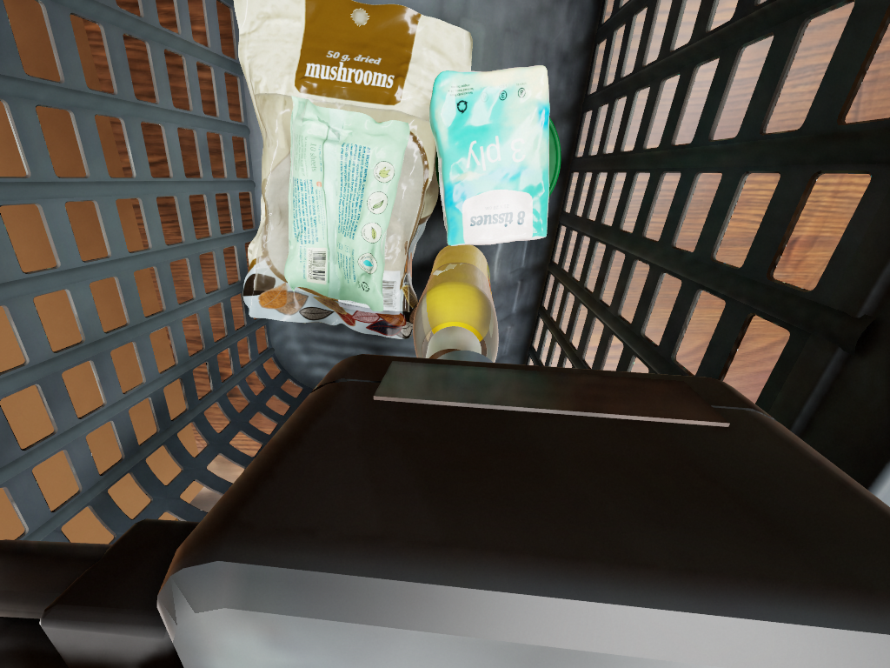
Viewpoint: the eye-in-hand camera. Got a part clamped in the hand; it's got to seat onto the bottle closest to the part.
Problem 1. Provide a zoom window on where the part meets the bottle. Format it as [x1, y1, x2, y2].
[400, 290, 540, 430]
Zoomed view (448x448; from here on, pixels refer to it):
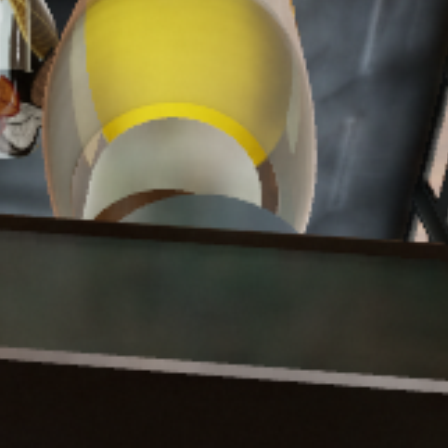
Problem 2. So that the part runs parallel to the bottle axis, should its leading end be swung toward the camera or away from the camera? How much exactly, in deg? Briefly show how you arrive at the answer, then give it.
Leading end at (202, 305)
10 mm back along its center line: (201, 349)
If it were straight, that would be at (201, 349)
The difference has a component of 0.2 px away from the camera
At about 6.99 px/mm, that's 0.2 / 6.99 = 0.0 mm
Its tail end leans asin(0.0 / 10) = 0° that way
Answer: 0°
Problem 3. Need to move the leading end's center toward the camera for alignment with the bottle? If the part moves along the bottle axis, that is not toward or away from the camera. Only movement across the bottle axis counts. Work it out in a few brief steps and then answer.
Leading end at (202, 305), bottle at (166, 276)
Gap along the axis ≈ 10.9 mm
Pushed straight on, it lands at (204, 264)
Its miss has a component of 15.7 px toward the camera
Scale that way ≈ 6.33 px/mm
Offset = 15.7 / 6.33 = 2.5 mm
Answer: No
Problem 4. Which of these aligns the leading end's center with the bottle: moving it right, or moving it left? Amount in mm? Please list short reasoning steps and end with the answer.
Leading end at (202, 305), bottle at (166, 276)
Gap along the axis ≈ 10.9 mm
Pushed straight on, it lands at (204, 264)
Its miss has a component of 37.0 px right
Scale that way ≈ 7.26 px/mm
Offset = 37.0 / 7.26 = 5.1 mm
Answer: Left, 5.1 mm
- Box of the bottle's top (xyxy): [72, 191, 262, 357]
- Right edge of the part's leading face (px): (328, 314)
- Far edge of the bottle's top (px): (161, 357)
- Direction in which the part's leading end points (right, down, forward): [0.06, -0.40, 0.91]
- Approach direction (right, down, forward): [0.07, -0.40, 0.92]
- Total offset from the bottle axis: 5.7 mm
